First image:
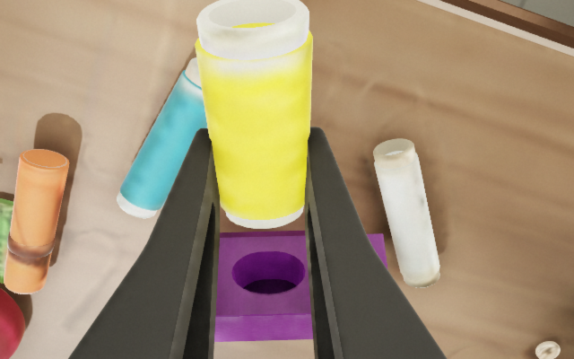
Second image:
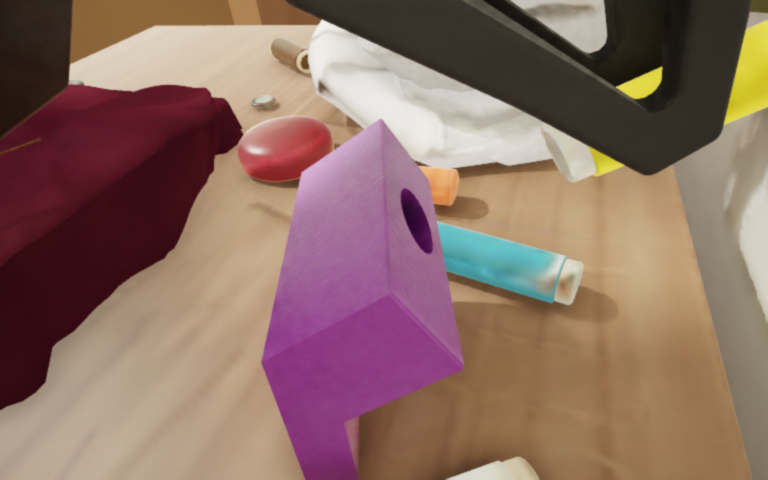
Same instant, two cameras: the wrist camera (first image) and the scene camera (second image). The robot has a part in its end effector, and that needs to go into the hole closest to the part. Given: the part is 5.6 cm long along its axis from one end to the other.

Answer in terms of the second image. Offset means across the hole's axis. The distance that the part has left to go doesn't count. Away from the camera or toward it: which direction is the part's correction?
Toward the camera.

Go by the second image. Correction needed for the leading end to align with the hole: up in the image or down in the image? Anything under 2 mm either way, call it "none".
Up

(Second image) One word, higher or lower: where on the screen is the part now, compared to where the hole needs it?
lower

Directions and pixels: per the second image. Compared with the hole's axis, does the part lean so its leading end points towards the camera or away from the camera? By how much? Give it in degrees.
Towards, 5°

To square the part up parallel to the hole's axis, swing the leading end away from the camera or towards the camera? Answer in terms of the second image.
Away

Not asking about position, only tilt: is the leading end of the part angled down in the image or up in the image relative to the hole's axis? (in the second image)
Up

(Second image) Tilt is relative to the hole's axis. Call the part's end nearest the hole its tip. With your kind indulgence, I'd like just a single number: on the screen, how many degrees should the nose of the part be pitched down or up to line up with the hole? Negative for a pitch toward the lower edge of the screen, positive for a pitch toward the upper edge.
-7°

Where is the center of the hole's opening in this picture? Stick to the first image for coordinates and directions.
(268, 272)

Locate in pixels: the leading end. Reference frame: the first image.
(264, 211)

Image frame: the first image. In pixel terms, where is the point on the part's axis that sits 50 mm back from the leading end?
(250, 40)

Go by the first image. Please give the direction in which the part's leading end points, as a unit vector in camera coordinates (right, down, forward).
[0.01, 0.63, 0.77]

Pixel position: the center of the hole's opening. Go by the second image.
(416, 219)

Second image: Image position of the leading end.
(553, 153)

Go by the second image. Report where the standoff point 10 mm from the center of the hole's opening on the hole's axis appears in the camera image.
(453, 197)

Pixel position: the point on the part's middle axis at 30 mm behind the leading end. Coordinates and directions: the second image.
(701, 89)

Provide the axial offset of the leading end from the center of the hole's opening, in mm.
32.9 mm

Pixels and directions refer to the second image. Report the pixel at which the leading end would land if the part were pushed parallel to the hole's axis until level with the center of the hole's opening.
(423, 228)

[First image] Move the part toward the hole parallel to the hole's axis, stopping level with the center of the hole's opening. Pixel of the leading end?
(268, 262)
